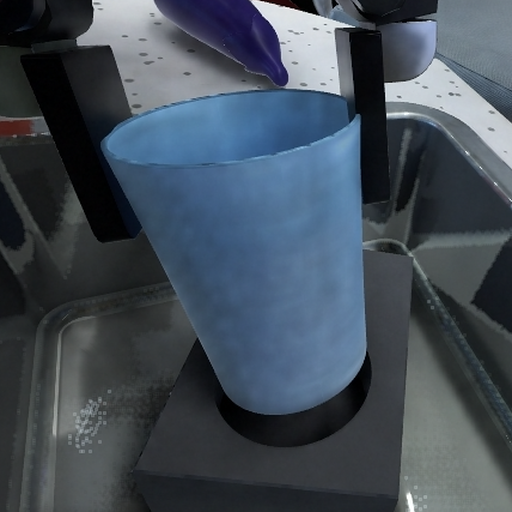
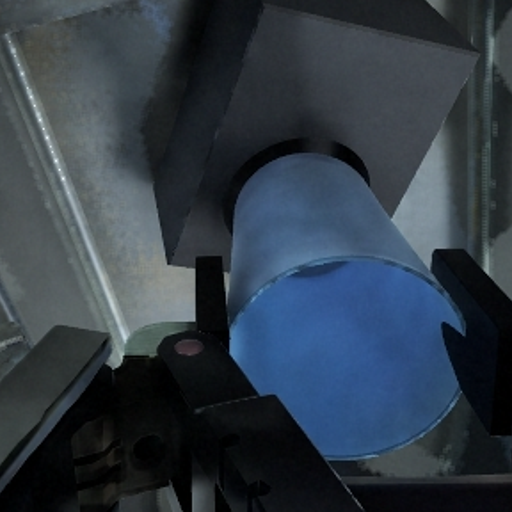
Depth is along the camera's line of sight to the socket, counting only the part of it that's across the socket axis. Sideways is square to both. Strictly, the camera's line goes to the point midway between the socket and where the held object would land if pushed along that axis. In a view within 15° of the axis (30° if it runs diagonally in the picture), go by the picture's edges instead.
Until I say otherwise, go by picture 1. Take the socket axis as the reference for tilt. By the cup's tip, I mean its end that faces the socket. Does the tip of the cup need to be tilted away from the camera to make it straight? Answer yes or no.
yes
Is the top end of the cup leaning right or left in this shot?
Left.
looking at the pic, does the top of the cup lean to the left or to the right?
left
